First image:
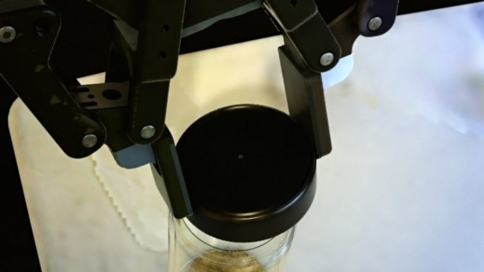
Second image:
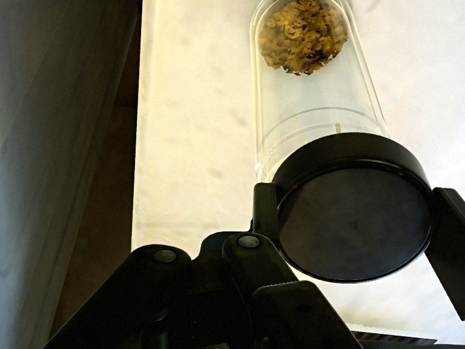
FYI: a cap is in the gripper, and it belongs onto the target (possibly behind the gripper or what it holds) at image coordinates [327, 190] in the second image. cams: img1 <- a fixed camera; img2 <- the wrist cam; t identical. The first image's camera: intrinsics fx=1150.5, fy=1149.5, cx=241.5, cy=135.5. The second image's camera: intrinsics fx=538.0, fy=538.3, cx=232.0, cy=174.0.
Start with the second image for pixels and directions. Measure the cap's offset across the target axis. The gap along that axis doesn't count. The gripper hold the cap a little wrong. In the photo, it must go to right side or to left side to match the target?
Left side
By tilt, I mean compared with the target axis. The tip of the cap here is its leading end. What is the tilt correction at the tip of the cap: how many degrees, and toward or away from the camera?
9° toward the camera
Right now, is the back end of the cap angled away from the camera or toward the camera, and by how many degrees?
Toward the camera, 9 degrees
